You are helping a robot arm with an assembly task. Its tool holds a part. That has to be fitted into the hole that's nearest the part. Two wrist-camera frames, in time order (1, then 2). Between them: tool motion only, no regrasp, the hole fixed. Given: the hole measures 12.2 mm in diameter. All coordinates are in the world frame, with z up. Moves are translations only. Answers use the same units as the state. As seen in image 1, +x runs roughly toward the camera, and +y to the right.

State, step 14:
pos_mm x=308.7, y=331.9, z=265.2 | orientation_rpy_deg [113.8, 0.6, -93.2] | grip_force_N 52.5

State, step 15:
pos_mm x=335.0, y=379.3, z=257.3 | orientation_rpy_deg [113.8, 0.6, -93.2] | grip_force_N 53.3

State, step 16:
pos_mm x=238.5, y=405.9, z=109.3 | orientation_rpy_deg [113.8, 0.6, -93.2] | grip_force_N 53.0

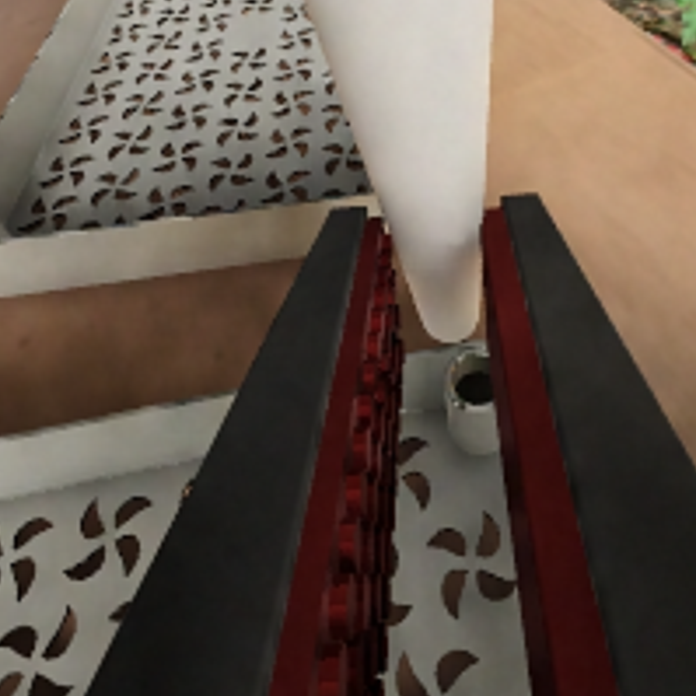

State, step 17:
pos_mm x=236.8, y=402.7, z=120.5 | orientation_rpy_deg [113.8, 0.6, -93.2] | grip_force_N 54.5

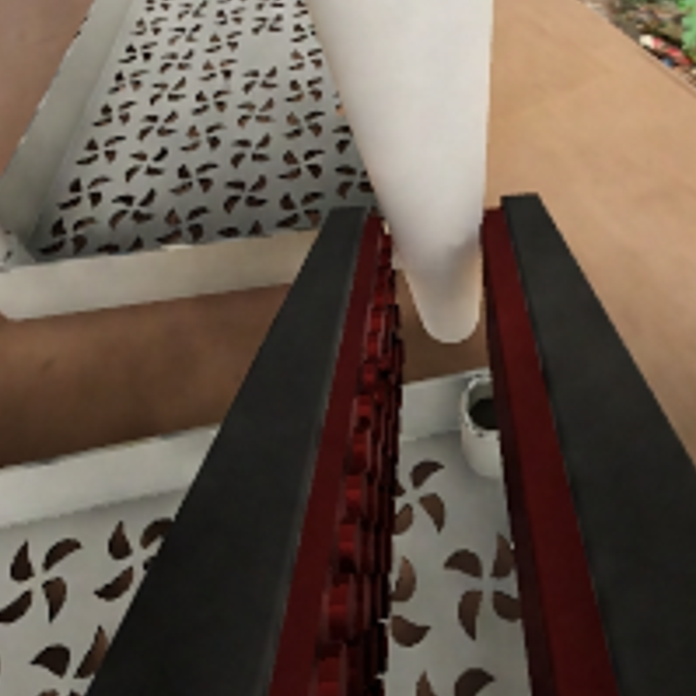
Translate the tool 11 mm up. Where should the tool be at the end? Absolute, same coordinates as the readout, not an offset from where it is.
x=236.8, y=402.7, z=131.5
